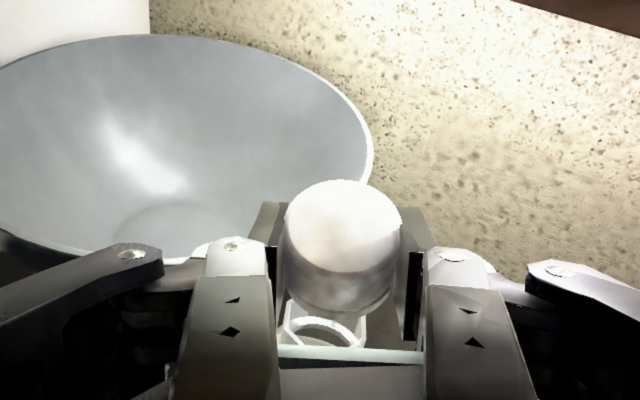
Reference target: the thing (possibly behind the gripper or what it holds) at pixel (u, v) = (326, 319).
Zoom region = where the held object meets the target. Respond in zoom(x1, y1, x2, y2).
zoom(190, 120, 470, 400)
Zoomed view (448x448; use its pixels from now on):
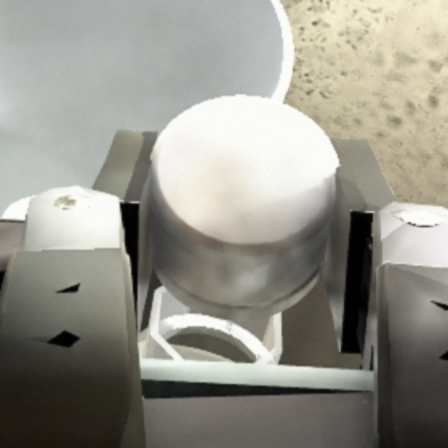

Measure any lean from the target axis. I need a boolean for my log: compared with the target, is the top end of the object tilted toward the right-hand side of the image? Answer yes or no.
no

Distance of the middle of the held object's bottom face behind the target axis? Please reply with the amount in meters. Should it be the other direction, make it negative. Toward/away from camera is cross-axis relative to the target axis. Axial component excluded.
0.0021

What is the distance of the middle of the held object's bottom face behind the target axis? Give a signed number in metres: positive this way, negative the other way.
0.0021

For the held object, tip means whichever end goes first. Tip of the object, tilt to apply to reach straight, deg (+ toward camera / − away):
16°

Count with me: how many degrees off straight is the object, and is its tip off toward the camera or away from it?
16 degrees, away from the camera.

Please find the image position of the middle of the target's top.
(217, 319)

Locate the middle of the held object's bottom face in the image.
(238, 237)

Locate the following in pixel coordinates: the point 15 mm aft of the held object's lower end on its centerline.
(242, 191)

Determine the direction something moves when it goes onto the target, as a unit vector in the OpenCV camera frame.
[-0.16, 0.77, 0.62]

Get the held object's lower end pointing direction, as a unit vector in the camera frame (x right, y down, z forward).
[-0.02, 0.59, 0.81]

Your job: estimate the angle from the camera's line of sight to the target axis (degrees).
39

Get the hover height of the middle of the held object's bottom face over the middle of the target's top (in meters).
0.0204

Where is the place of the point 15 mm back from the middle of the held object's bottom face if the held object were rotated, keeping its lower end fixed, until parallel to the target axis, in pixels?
(254, 174)

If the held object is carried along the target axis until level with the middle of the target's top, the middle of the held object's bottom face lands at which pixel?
(218, 310)
